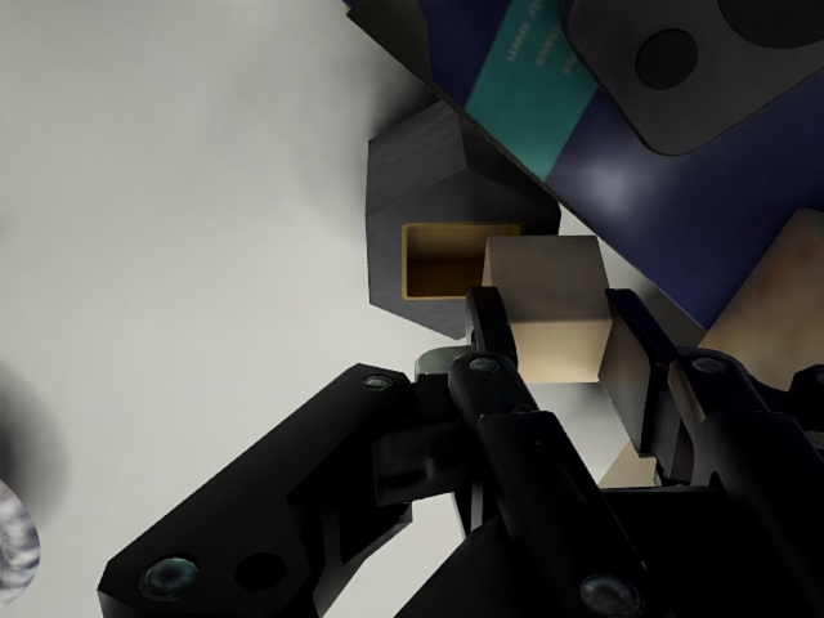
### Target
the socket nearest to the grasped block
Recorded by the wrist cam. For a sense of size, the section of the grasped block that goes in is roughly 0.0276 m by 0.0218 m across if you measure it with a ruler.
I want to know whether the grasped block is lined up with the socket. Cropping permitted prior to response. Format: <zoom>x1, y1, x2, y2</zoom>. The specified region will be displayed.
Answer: <zoom>340, 90, 750, 500</zoom>
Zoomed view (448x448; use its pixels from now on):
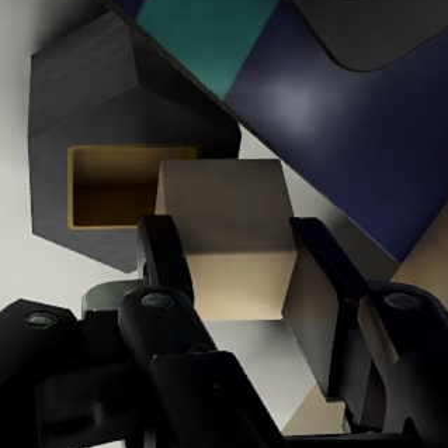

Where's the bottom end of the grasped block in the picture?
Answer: [214, 193]

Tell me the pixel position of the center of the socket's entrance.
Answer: [132, 188]

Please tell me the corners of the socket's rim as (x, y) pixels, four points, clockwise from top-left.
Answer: [72, 148], [196, 147], [188, 224], [72, 226]

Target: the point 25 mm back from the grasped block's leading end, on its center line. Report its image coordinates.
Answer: [231, 274]

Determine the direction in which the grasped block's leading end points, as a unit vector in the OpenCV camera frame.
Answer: [-0.03, -0.72, 0.70]

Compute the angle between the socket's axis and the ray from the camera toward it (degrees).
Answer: 37 deg

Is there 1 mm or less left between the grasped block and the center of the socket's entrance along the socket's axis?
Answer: No

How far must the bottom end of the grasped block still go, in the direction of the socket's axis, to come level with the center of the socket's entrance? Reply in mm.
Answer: 6 mm

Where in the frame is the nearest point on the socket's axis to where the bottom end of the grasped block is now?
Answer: [134, 203]

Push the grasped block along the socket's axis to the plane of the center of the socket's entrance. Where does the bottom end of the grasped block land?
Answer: [210, 178]

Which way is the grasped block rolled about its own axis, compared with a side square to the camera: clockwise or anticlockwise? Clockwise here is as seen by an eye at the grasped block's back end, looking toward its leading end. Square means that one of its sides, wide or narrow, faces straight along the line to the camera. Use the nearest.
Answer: Clockwise

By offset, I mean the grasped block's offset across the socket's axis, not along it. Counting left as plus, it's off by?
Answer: -19 mm

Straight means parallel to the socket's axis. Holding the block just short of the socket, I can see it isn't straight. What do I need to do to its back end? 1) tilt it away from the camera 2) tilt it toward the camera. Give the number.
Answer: 2

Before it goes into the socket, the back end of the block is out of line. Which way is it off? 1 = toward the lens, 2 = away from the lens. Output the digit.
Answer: 2
